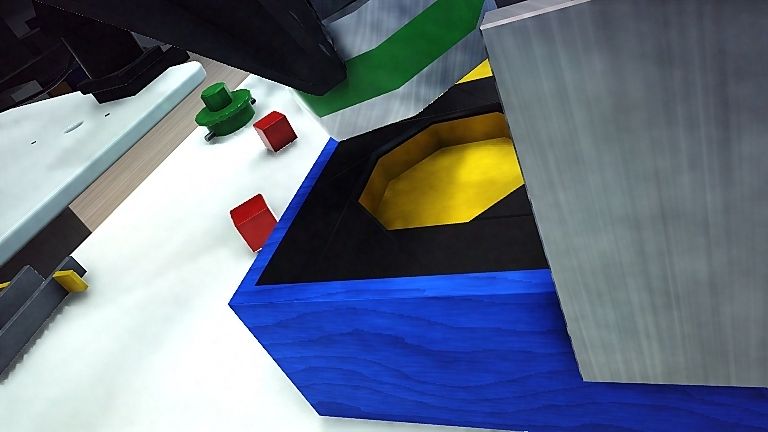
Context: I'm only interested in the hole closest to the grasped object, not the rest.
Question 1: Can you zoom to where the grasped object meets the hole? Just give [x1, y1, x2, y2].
[210, 0, 600, 390]
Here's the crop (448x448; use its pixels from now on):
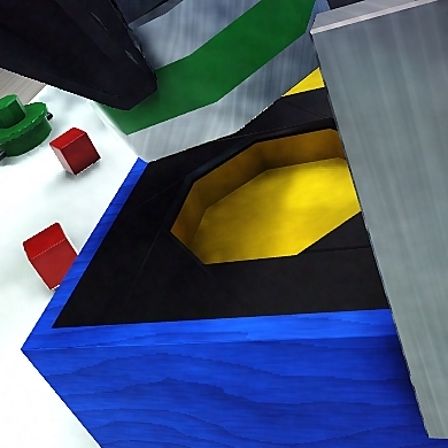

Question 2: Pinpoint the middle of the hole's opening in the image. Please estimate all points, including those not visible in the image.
[271, 183]

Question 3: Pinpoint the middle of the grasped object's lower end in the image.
[220, 82]

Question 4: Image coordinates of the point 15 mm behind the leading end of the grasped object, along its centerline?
[178, 8]

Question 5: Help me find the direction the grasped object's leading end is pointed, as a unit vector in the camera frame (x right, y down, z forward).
[0.49, 0.69, 0.53]

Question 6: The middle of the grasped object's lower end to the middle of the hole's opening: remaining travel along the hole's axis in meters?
0.025 m

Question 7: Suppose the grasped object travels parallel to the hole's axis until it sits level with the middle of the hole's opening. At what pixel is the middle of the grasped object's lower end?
[263, 190]

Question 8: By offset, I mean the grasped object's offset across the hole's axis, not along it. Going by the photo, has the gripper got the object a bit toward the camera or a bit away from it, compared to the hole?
A bit toward the camera, 1 mm.

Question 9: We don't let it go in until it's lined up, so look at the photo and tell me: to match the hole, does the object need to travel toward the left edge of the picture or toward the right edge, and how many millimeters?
Toward the right edge, 2 mm

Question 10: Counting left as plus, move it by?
-2 mm

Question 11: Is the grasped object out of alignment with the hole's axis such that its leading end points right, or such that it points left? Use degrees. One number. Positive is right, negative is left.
+8

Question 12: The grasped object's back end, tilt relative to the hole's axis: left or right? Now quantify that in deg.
Left, 8 degrees
